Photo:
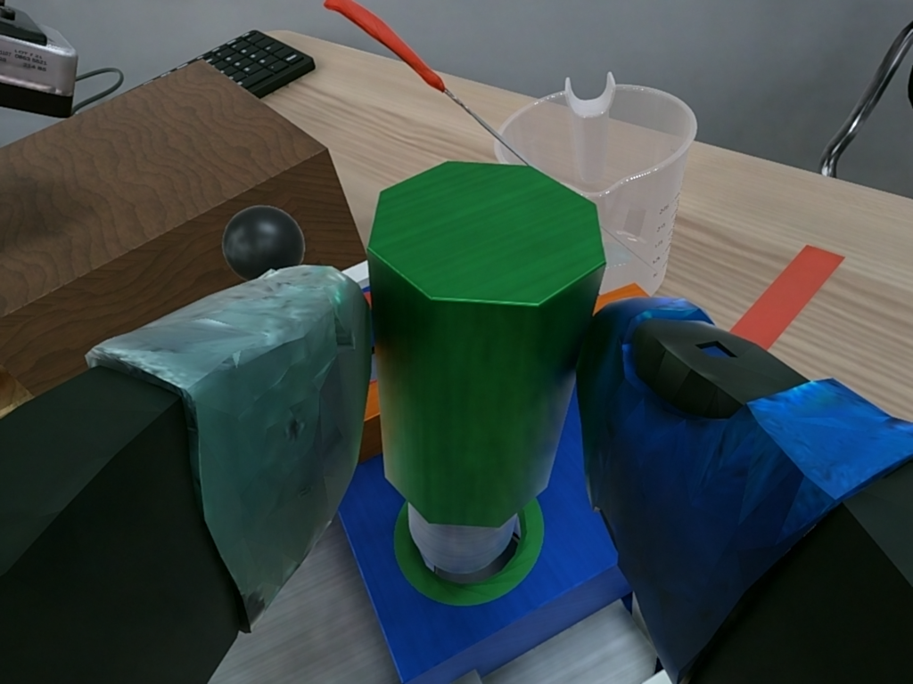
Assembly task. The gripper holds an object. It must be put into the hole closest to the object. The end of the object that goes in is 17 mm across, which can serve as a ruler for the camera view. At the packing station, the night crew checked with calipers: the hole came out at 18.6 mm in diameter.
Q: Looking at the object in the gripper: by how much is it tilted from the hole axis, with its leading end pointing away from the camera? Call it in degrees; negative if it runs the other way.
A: 4

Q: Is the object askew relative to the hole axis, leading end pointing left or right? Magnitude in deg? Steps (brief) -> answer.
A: Leading end at (460, 532)
50 mm back along its center line: (478, 322)
If it were straight, that would be at (381, 326)
The difference has a component of 92.1 px right
At about 8.95 px/mm, that's 92.1 / 8.95 = 10.3 mm
Its tail end leans asin(10.3 / 50) = 12° that way, so its leading end points left
So: left, 12°

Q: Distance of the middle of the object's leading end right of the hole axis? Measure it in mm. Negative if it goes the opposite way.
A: -1.4

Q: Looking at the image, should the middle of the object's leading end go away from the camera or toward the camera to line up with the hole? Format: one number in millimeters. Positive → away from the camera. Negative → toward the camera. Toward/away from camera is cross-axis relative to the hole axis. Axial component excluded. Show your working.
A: Leading end at (460, 532), hole at (467, 529)
Gap along the axis ≈ 6.1 mm
Pushed straight in, it lands at (466, 548)
Its miss has a component of 17.9 px toward the camera
Scale that way ≈ 5.23 px/mm
Offset = 17.9 / 5.23 = 3.4 mm
So: 3.4
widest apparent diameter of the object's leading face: 90 px
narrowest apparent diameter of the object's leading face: 83 px
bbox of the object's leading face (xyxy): [415, 493, 505, 576]
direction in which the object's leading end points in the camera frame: [-0.04, 0.68, 0.73]
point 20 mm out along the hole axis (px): (445, 469)
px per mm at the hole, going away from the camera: 5.1
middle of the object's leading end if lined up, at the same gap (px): (461, 512)
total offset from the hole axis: 3.7 mm
